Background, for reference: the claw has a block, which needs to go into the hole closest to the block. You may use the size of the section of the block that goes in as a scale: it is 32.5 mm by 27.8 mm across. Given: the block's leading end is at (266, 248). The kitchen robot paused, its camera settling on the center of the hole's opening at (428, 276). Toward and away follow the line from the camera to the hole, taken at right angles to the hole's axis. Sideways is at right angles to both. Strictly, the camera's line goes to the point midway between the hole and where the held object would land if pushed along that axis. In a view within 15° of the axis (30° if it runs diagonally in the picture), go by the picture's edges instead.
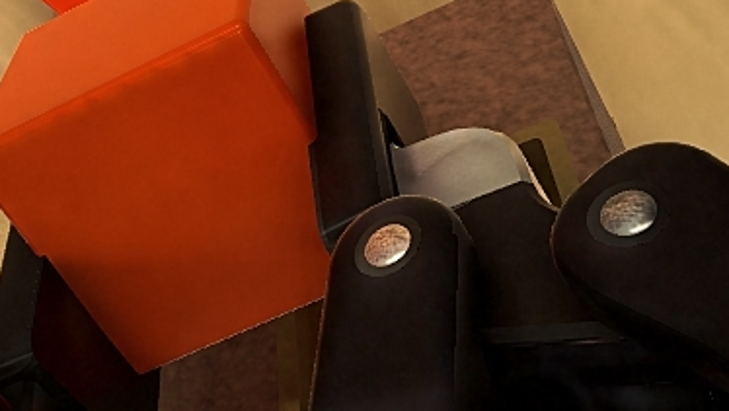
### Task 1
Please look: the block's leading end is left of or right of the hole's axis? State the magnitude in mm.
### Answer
Left, 13.9 mm
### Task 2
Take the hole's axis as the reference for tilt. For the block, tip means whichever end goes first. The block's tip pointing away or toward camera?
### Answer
toward
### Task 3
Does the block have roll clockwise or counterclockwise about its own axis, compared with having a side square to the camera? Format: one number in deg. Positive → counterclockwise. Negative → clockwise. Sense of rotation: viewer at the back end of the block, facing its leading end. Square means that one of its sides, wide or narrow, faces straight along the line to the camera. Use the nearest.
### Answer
-22
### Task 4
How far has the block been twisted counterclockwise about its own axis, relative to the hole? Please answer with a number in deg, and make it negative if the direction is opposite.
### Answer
1
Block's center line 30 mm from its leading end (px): (130, 46)
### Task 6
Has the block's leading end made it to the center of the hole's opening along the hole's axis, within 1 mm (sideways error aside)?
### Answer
No
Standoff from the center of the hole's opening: 17.9 mm
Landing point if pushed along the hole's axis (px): (334, 338)
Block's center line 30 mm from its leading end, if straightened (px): (129, 68)
